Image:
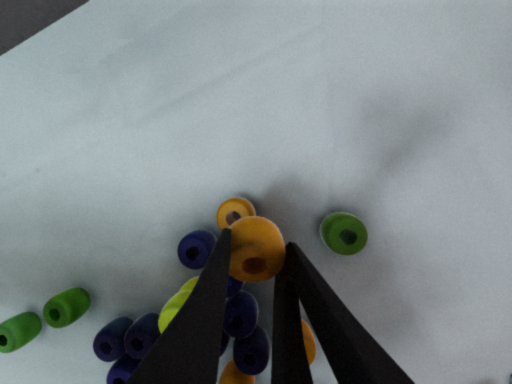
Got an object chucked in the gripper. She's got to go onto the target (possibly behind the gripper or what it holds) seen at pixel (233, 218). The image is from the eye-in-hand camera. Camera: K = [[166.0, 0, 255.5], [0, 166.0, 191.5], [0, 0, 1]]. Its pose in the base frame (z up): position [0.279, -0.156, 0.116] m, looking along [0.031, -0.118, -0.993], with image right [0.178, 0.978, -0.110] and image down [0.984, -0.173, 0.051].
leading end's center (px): (252, 234)
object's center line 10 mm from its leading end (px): (253, 249)
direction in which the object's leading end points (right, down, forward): [-0.05, -0.49, 0.87]
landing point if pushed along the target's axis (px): (258, 221)
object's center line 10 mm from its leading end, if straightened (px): (250, 241)
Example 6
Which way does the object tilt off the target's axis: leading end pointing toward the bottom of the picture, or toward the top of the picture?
up
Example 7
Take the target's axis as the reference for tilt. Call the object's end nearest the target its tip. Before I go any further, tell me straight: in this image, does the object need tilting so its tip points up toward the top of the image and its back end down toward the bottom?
No
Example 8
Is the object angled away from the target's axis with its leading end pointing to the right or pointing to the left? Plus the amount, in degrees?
8° left
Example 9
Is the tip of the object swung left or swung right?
It's swung left.
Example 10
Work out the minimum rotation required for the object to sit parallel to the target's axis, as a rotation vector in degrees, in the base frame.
[4, -28, 0]
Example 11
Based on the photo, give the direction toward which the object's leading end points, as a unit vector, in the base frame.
[-0.46, -0.06, -0.88]
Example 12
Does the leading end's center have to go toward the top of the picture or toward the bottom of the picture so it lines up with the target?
up
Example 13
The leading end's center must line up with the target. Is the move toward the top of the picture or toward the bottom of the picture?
up
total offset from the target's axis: 17.4 mm
